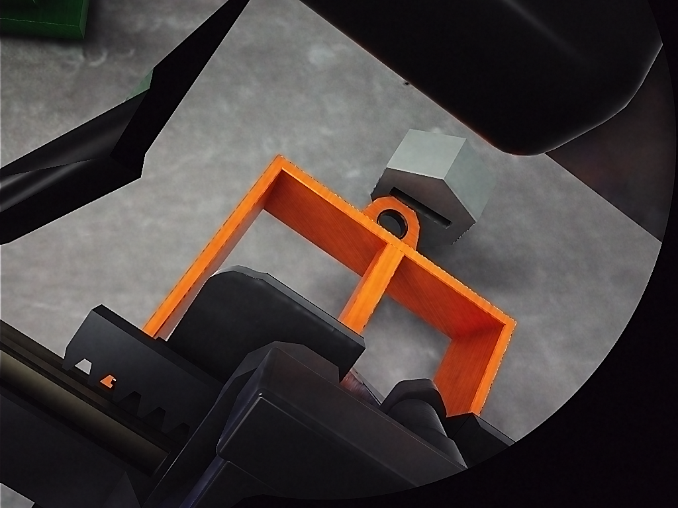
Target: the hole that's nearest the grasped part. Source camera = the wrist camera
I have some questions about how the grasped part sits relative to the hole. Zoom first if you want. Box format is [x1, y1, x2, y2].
[310, 130, 520, 340]
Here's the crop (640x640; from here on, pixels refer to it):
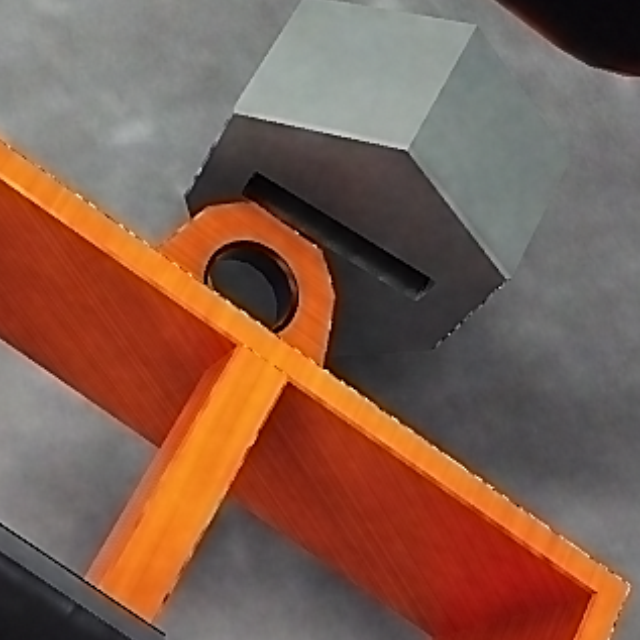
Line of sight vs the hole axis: 56 degrees
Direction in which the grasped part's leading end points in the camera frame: [0.48, -0.77, 0.42]
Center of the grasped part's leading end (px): (280, 232)
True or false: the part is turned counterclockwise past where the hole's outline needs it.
False
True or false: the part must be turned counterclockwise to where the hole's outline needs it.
True
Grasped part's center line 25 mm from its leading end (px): (200, 368)
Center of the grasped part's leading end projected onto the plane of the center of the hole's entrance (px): (301, 196)
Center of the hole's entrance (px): (337, 237)
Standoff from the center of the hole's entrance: 7 mm
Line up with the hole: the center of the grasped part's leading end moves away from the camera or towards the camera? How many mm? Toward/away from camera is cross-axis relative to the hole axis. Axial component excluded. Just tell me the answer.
5 mm away
